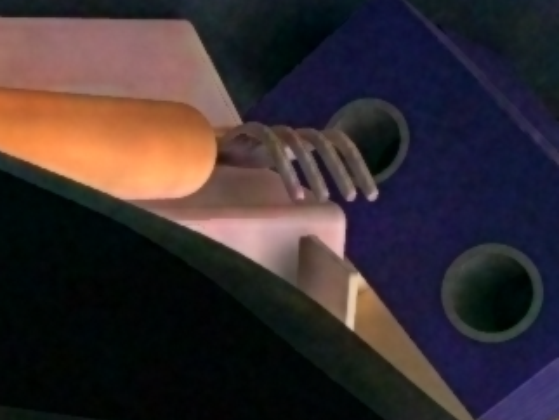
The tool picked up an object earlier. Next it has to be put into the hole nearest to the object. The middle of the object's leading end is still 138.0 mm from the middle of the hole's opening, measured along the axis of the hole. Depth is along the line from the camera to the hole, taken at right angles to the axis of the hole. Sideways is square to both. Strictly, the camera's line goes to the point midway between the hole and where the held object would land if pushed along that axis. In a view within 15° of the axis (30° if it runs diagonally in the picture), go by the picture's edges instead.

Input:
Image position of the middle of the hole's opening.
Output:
(491, 292)
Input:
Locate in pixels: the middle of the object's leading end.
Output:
(178, 149)
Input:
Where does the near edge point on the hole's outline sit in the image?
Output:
(529, 309)
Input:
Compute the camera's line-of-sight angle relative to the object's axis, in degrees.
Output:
31
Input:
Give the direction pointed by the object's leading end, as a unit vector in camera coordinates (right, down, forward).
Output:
[0.63, 0.01, 0.78]
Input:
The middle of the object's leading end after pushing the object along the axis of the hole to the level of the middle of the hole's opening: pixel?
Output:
(466, 279)
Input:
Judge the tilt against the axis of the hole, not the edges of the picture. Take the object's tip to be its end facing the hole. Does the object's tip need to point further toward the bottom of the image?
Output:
Yes
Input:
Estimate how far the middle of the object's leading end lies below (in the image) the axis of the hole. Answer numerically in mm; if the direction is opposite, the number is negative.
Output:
-0.4
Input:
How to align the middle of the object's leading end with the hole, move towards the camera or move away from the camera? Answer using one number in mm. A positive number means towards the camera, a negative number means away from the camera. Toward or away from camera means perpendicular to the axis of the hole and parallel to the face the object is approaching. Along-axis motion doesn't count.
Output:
+6.5
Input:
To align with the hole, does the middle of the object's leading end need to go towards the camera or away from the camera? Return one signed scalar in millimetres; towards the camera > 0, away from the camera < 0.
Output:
+6.5
